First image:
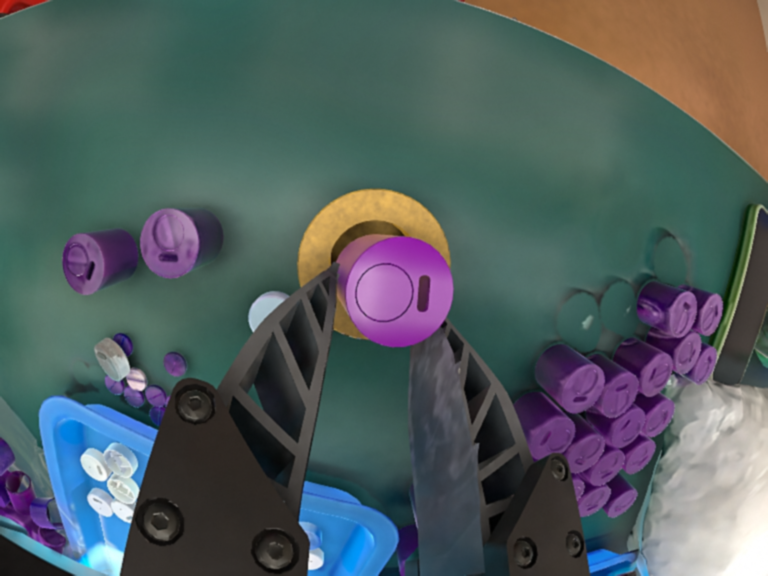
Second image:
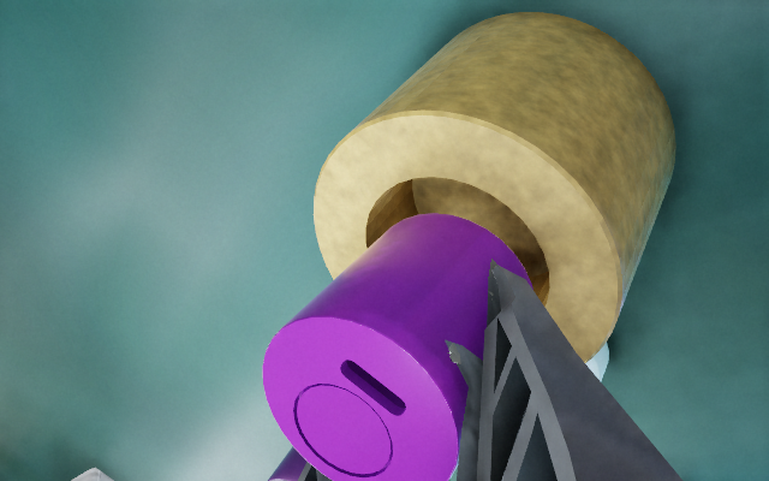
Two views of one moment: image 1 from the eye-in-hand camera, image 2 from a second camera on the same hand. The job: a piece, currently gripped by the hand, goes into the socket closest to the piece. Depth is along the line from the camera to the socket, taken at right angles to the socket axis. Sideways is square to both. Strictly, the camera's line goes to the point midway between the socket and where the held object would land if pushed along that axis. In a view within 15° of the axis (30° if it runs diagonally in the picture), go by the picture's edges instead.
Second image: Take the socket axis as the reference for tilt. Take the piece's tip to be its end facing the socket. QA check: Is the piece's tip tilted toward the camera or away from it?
The tip is tilted 8° away from the camera.
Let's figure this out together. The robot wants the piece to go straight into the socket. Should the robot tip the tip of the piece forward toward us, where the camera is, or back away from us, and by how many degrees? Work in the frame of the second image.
Forward toward us, 8 degrees.
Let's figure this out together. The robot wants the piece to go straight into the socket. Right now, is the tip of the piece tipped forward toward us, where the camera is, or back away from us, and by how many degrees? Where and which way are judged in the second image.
Back away from us, 8 degrees.
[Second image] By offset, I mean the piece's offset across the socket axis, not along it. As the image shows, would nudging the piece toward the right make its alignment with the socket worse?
Yes
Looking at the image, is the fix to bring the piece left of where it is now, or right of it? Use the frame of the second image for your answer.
The fix is to bring it left.
